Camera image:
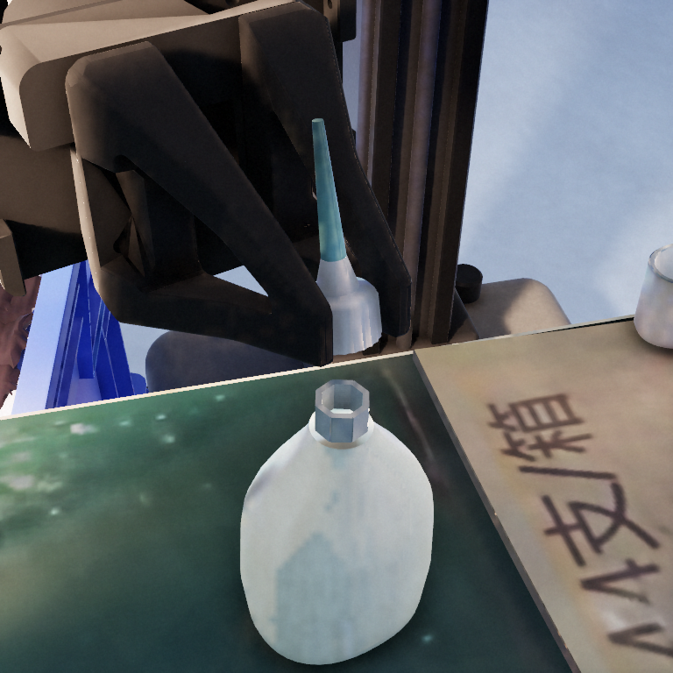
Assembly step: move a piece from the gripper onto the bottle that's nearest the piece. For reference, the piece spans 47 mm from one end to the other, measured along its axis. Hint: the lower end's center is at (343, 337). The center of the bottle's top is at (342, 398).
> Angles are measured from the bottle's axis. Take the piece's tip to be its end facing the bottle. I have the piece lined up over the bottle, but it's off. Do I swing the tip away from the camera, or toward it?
Away from the camera.

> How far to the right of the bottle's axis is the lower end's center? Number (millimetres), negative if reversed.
-0.3

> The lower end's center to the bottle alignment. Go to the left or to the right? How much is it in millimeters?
Right, 0.3 mm

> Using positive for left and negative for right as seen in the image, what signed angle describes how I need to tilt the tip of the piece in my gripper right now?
8°

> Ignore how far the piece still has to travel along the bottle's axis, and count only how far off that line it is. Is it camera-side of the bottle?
No.

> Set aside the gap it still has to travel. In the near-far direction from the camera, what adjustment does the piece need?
Move it nearer the camera.

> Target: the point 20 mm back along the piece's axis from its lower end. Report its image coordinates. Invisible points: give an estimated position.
(333, 249)

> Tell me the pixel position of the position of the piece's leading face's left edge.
(304, 340)

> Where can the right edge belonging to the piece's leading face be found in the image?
(382, 333)

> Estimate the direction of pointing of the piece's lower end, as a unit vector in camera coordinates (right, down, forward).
[0.10, 0.87, 0.47]

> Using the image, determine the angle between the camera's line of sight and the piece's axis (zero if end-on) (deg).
62 degrees

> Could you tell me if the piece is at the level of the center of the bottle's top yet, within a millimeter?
No

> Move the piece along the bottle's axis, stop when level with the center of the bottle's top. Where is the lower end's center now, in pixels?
(341, 392)

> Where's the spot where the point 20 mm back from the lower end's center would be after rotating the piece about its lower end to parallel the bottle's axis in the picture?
(345, 261)
